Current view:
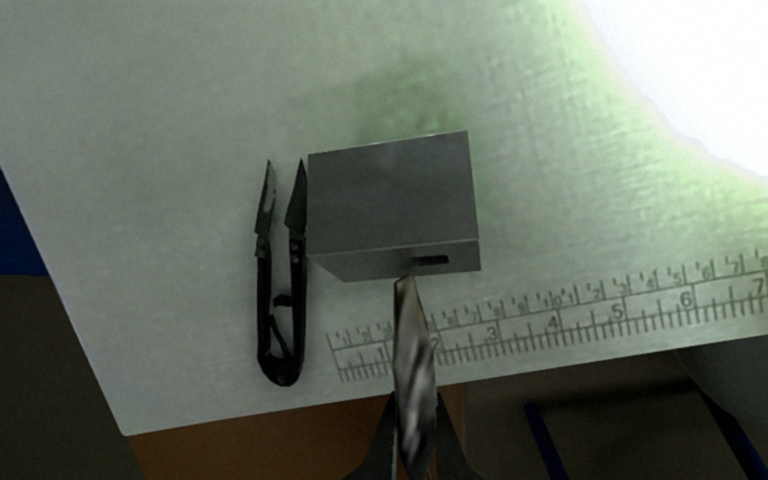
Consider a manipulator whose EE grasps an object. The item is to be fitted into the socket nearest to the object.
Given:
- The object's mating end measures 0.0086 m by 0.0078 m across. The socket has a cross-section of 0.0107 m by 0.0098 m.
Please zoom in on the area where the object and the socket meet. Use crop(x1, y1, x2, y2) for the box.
crop(310, 250, 490, 430)
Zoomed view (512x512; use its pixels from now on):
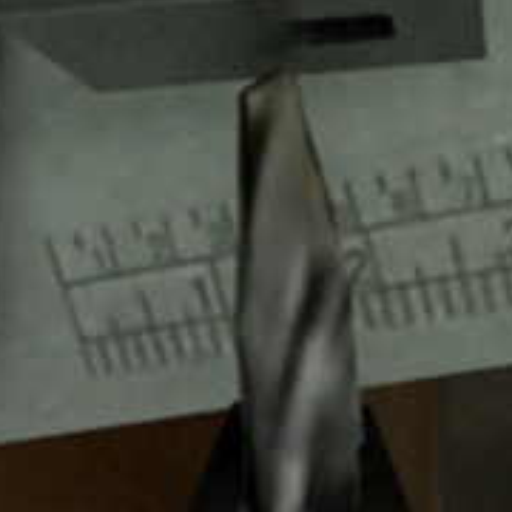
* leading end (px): (277, 62)
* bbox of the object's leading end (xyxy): [260, 61, 294, 62]
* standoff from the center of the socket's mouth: 1 mm
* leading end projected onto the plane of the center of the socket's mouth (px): (276, 52)
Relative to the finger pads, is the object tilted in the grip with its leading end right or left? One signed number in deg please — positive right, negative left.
-1.6
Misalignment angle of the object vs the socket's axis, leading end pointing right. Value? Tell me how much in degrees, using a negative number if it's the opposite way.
0.8
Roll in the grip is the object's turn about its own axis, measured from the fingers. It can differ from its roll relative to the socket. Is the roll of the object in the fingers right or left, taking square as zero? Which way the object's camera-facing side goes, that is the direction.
right
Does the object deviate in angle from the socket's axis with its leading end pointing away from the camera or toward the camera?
toward
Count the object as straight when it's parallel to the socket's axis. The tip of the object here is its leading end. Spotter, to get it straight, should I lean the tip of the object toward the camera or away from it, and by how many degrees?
Away from the camera, 13.7°
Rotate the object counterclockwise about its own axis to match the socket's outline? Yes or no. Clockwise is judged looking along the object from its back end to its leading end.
yes
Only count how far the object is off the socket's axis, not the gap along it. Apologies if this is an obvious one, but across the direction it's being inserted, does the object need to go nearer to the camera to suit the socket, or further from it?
nearer
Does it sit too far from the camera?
Yes.
